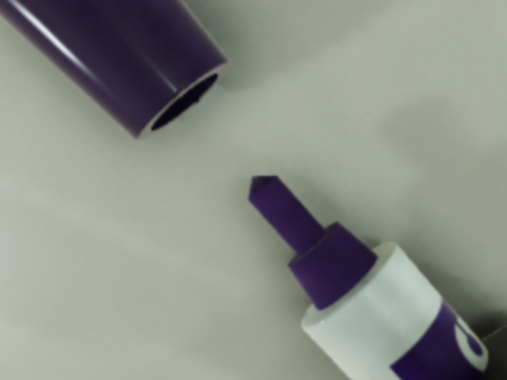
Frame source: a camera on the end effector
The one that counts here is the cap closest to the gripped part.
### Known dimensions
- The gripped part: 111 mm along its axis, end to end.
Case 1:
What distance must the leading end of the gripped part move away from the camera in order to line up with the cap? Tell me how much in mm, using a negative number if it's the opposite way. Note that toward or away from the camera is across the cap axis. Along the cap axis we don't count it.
1.7
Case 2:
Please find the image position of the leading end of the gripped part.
(251, 176)
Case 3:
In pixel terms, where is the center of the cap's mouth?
(185, 102)
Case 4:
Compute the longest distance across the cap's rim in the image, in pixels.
87 px
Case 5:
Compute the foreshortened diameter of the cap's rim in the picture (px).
14 px
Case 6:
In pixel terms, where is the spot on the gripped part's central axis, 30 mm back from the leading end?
(398, 339)
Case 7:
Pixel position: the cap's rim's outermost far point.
(189, 106)
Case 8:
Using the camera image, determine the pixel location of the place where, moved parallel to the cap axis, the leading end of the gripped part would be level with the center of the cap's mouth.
(182, 101)
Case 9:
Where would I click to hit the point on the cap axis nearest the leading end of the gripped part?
(253, 175)
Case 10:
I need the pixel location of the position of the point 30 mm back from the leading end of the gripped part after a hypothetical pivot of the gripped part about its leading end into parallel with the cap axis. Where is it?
(401, 337)
